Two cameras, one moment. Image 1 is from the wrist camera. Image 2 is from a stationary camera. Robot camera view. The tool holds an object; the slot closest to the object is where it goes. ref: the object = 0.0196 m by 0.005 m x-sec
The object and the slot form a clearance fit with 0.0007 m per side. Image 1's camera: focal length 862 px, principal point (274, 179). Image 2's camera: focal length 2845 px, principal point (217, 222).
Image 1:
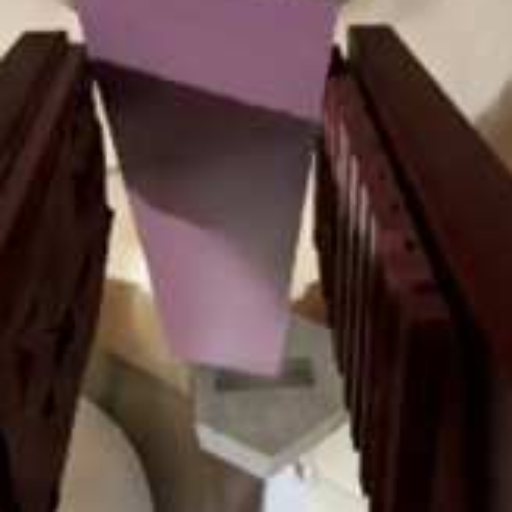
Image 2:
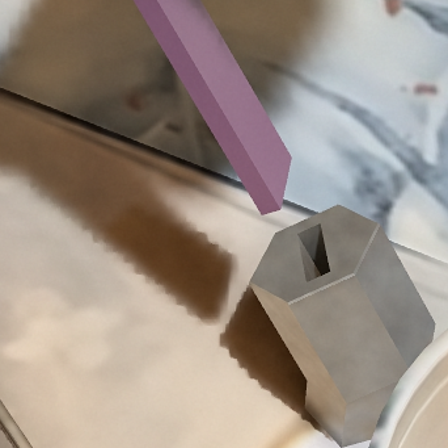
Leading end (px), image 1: (226, 353)
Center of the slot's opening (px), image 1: (265, 374)
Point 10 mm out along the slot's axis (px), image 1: (266, 362)
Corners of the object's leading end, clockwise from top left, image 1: (177, 330), (281, 350), (276, 377), (170, 356)
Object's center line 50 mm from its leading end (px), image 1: (221, 252)
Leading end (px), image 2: (276, 186)
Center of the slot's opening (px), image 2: (313, 252)
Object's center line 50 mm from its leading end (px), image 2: (180, 22)
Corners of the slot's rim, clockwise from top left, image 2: (297, 233), (320, 223), (330, 271), (306, 282)
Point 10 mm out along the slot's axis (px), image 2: (295, 222)
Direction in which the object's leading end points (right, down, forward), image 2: [0.44, 0.73, 0.52]
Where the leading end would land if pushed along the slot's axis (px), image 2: (324, 267)
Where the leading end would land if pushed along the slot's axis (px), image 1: (228, 385)
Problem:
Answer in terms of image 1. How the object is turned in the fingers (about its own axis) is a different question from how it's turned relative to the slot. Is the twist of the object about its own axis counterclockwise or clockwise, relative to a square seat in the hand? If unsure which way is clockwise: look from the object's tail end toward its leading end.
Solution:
Clockwise
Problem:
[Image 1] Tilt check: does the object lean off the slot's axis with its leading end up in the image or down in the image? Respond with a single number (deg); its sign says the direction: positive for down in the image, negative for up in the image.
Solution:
0.4
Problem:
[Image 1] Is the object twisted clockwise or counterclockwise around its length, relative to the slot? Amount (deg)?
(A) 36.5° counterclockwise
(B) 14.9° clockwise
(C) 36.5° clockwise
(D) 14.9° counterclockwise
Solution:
B
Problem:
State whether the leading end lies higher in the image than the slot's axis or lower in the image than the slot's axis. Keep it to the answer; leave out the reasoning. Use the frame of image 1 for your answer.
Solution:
Lower
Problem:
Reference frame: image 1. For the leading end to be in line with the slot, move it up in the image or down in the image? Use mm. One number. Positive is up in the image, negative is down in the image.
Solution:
2.4
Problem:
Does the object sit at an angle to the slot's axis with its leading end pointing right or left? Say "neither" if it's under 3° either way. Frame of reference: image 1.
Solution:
neither
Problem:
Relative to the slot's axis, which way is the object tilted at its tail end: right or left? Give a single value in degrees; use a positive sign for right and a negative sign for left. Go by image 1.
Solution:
0.2
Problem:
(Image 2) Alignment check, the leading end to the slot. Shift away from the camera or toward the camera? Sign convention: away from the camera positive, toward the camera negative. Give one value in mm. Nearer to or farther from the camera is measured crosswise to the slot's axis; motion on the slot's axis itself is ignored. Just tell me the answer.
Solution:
8.0
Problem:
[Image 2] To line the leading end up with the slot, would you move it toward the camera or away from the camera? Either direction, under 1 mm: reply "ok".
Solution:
Away
